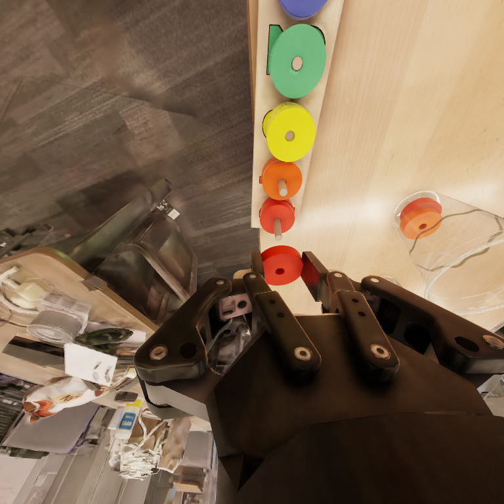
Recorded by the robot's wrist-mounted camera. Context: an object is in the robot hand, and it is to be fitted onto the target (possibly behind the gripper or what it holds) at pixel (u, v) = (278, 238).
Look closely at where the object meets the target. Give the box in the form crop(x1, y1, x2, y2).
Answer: crop(240, 190, 340, 290)
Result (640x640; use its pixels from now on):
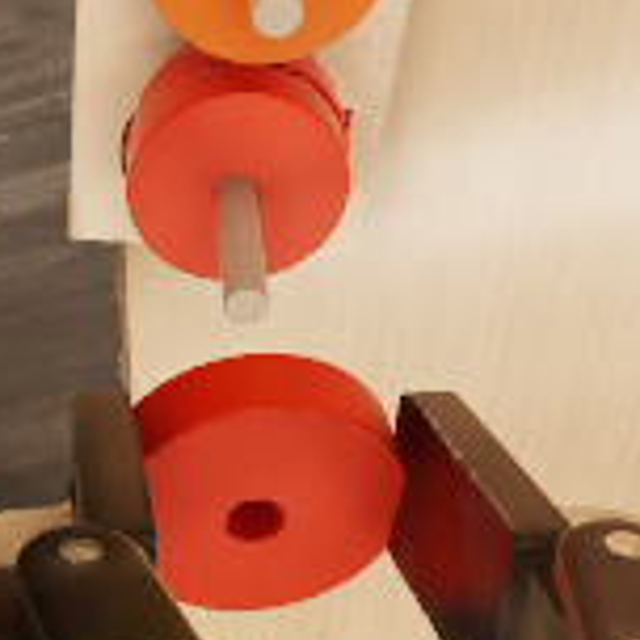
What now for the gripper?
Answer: Swing the object's tail end 5° to the left, pivoting on its leading end. Shift the object 2 mm to the right and 1 mm further from the camera. Then push it straight on.
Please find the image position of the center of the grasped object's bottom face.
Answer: (247, 459)
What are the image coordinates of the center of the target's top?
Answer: (246, 308)
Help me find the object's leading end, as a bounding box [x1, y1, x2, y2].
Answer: [105, 350, 390, 554]
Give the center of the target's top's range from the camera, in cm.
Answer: 19.6 cm
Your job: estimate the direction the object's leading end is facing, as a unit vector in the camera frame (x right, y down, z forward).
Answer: [-0.06, -0.67, 0.74]
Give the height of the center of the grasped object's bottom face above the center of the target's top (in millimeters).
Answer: 33 mm
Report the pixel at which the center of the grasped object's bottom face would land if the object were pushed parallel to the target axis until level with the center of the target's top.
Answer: (232, 305)
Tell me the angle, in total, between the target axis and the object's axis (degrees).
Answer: 5°
